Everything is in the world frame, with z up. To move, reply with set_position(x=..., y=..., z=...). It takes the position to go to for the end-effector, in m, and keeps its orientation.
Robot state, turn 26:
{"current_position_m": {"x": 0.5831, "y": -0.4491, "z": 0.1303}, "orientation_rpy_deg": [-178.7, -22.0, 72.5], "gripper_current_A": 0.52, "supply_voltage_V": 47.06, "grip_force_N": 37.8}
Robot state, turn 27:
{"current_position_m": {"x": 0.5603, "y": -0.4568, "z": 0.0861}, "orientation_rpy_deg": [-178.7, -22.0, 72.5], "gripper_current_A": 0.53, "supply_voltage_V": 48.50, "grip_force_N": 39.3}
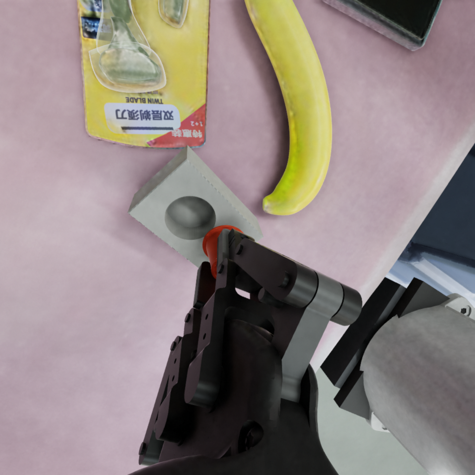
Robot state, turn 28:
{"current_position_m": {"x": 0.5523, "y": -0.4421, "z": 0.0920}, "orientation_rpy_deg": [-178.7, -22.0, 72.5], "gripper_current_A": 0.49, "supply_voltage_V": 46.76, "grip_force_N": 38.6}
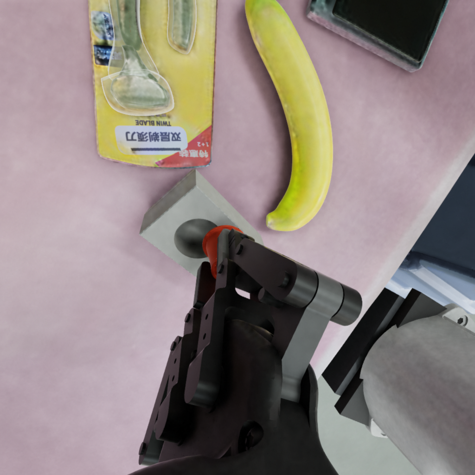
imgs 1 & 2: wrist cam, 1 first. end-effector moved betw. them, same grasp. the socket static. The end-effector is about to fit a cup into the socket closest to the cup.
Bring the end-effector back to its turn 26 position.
set_position(x=0.5831, y=-0.4491, z=0.1303)

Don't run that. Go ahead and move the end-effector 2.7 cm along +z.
set_position(x=0.5523, y=-0.4421, z=0.1190)
